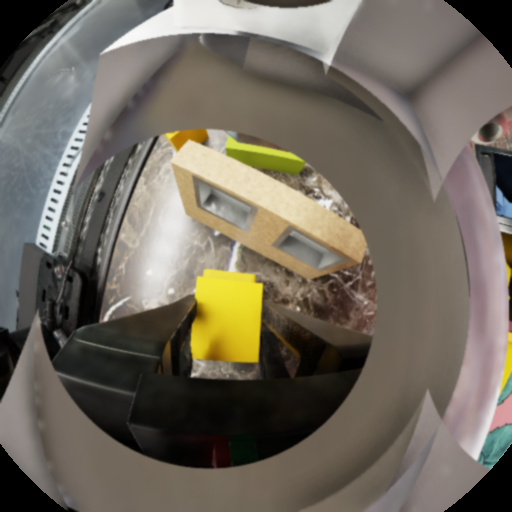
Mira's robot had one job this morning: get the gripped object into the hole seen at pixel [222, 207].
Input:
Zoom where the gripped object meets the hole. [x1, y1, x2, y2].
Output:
[120, 120, 390, 390]
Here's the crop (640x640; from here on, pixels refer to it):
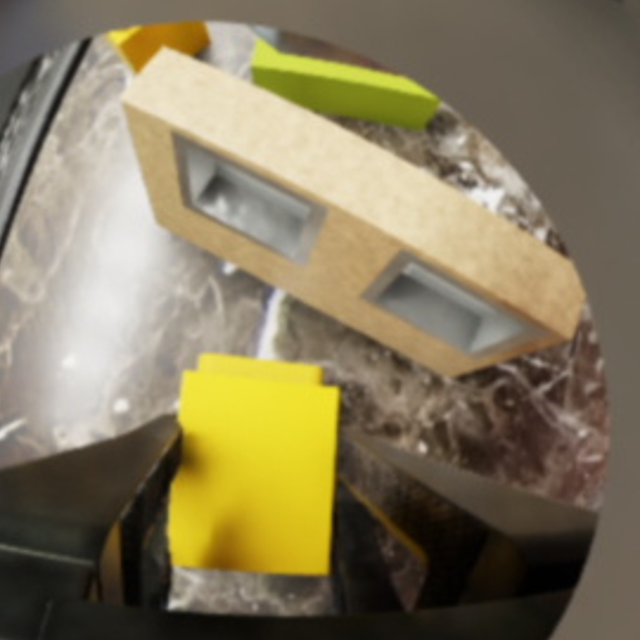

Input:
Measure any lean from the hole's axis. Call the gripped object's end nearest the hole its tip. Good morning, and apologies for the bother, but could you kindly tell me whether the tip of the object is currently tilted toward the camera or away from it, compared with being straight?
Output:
Away

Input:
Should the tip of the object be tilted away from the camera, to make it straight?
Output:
No

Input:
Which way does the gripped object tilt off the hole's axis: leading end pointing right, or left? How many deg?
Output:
Left, 21°

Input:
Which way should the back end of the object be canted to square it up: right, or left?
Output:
It should be canted left.

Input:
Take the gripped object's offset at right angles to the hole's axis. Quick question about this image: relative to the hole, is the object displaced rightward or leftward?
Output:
It's displaced rightward.

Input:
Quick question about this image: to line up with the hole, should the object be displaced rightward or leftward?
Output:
It should be displaced leftward.
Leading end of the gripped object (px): (256, 372)
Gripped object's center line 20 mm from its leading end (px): (249, 459)
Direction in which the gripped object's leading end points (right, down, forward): [0.06, -0.95, 0.32]
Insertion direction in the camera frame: [0.44, -0.86, 0.28]
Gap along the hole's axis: 3.55 cm
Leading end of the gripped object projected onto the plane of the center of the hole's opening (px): (323, 246)
